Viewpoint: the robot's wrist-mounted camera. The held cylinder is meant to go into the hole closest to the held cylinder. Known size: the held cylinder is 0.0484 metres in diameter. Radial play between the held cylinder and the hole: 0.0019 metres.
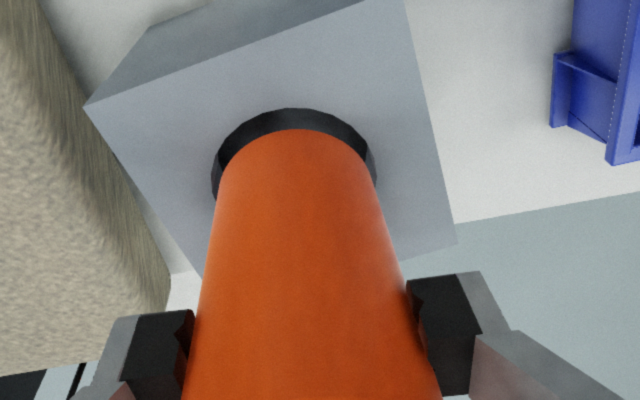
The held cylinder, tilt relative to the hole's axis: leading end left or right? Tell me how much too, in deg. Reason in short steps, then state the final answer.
Leading end at (296, 197)
50 mm back along its center line: (305, 318)
If it were straight, that would be at (304, 320)
The difference has a component of 0.9 px right
At about 4.36 px/mm, that's 0.9 / 4.36 = 0.2 mm
Its rear end leans asin(0.2 / 50) = 0° that way
Answer: 0°
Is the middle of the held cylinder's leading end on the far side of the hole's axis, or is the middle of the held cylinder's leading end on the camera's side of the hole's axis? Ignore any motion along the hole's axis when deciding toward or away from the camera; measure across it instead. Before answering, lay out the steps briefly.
Leading end at (296, 197), hole at (294, 184)
Gap along the axis ≈ 3.6 mm
Pushed straight in, it lands at (296, 191)
Its miss has a component of 7.1 px away from the camera
Scale that way ≈ 2.6 px/mm
Offset = 7.1 / 2.6 = 2.7 mm
Answer: far side
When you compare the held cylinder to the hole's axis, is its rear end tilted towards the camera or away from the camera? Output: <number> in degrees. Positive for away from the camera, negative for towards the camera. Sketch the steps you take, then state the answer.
Leading end at (296, 197)
50 mm back along its center line: (305, 318)
If it were straight, that would be at (304, 320)
The difference has a component of 2.6 px towards the camera
At about 2.94 px/mm, that's 2.6 / 2.94 = 0.9 mm
Its rear end leans asin(0.9 / 50) = 1° that way, so its leading end points away from the camera
Answer: -1
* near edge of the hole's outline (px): (290, 107)
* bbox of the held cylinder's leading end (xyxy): [219, 127, 372, 256]
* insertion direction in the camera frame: [-0.08, -0.57, 0.82]
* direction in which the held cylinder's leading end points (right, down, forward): [-0.08, -0.56, 0.83]
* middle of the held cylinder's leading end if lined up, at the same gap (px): (295, 190)
